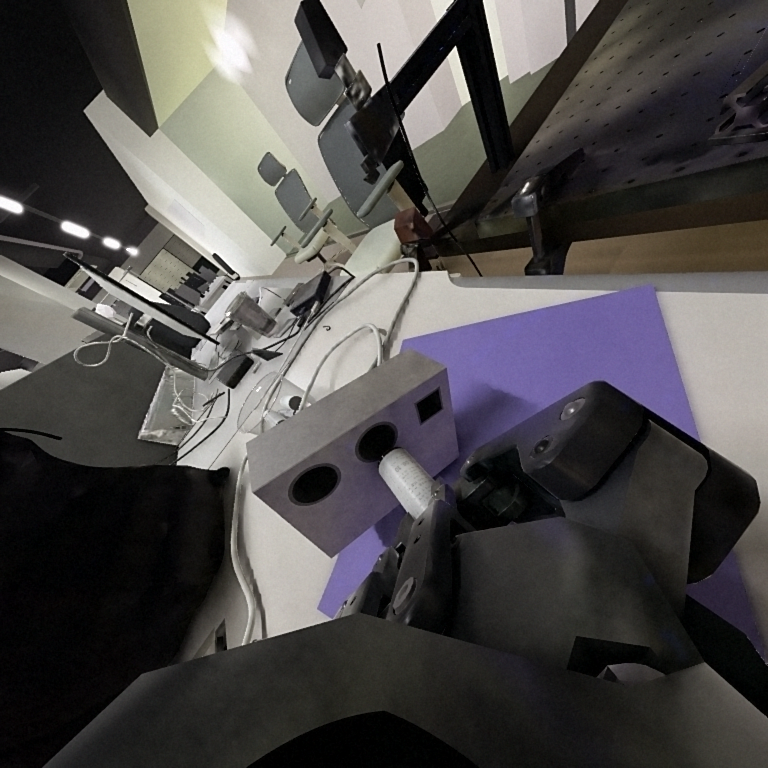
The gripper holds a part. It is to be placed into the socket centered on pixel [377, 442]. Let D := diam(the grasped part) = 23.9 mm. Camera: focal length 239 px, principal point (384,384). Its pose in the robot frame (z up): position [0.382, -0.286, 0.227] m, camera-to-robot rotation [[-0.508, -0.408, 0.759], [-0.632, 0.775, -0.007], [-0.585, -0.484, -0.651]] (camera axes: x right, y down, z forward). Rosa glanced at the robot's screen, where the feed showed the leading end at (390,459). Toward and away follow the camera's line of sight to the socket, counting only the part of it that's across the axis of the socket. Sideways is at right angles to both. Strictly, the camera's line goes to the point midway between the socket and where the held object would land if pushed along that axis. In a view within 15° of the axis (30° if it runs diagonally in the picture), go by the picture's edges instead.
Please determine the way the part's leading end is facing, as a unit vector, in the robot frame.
[1.00, 0.00, 0.00]
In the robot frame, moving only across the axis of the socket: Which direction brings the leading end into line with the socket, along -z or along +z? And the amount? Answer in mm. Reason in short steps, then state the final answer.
Move right ≈ 0.2 mm, along [0.00, -0.97, -0.26]
Move farther from the camera ≈ -16.3 mm, along [0.00, 0.26, -0.97]
z: 0.2 × -0.26 + -16.3 × -0.97 = 15.8 mm
Answer: +z, 15.8 mm
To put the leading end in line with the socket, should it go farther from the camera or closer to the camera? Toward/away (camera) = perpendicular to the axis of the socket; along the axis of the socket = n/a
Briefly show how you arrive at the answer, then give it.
Leading end at (390,459), socket at (377,442)
Gap along the axis ≈ 5.5 mm
Pushed straight in, it lands at (386,454)
Its miss has a component of 15.0 px farther from the camera
Scale that way ≈ 0.92 px/mm
Offset = 15.0 / 0.92 = 16.3 mm
Answer: closer
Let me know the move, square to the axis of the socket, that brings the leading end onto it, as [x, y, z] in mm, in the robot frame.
[0.0, -4.3, 15.7]
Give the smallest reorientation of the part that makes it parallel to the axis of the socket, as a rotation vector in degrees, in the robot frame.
[0, 0, 0]
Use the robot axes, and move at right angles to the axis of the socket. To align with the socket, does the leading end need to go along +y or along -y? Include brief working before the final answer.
Move right ≈ 0.2 mm, along [0.00, -0.97, -0.26]
Move farther from the camera ≈ -16.3 mm, along [0.00, 0.26, -0.97]
y: 0.2 × -0.97 + -16.3 × 0.26 = -4.4 mm
Answer: -y
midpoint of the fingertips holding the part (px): (434,510)
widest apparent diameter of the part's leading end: 34 px
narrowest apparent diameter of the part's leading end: 20 px
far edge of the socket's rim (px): (385,452)
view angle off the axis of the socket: 49°
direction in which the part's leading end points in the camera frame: [-0.51, -0.40, 0.76]
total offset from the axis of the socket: 16.3 mm
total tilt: 0°
